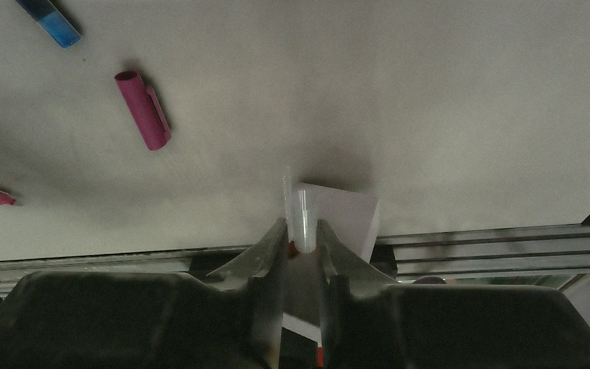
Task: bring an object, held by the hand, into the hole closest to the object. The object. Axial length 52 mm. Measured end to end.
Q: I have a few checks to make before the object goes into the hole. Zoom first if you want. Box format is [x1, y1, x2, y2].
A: [240, 170, 360, 290]
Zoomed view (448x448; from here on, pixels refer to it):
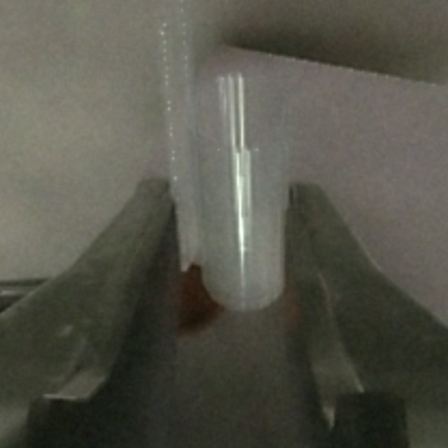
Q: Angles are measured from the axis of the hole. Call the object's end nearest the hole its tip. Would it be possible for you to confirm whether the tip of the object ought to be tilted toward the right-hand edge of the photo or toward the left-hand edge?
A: It ought to be tilted toward the right-hand edge.
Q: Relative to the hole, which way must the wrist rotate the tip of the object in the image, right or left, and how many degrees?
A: Right, 9 degrees
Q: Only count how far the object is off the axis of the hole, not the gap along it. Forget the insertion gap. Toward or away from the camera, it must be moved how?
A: Away from the camera
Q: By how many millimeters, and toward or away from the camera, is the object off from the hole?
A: 7.3 mm toward the camera.
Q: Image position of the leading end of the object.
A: (233, 270)
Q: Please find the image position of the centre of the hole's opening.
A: (172, 288)
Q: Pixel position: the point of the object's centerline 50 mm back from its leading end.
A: (223, 21)
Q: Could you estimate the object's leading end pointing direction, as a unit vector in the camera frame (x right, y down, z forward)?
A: [0.04, 0.68, 0.73]
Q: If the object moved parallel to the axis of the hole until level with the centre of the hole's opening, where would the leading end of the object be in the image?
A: (245, 301)
